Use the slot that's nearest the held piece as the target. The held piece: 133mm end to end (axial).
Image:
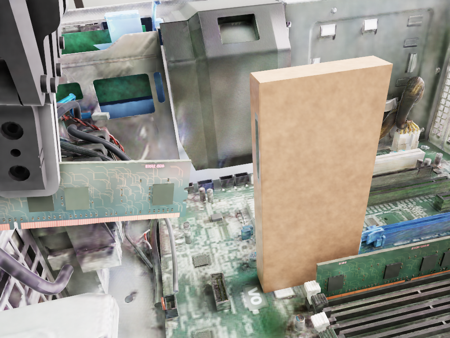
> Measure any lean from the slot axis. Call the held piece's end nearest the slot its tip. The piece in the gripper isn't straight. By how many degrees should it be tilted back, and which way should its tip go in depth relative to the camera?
12°, tip toward the camera

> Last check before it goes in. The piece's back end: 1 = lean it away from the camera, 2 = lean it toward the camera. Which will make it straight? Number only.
1

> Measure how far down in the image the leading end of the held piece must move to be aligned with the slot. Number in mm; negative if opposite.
-12.4

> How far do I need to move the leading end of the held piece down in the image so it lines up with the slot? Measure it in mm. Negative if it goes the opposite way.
-12.4

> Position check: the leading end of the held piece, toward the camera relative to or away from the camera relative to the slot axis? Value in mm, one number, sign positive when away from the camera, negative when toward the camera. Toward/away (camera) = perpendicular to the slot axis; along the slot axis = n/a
-2.5

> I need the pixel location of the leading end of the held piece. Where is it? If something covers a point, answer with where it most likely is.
(188, 189)

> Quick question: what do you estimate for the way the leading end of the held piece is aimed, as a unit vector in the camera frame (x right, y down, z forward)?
[0.94, -0.03, 0.33]

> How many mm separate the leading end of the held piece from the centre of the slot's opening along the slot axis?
36.3 mm

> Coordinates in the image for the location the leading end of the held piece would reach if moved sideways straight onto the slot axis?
(183, 163)

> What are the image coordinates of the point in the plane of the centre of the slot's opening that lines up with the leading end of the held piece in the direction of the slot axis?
(263, 175)
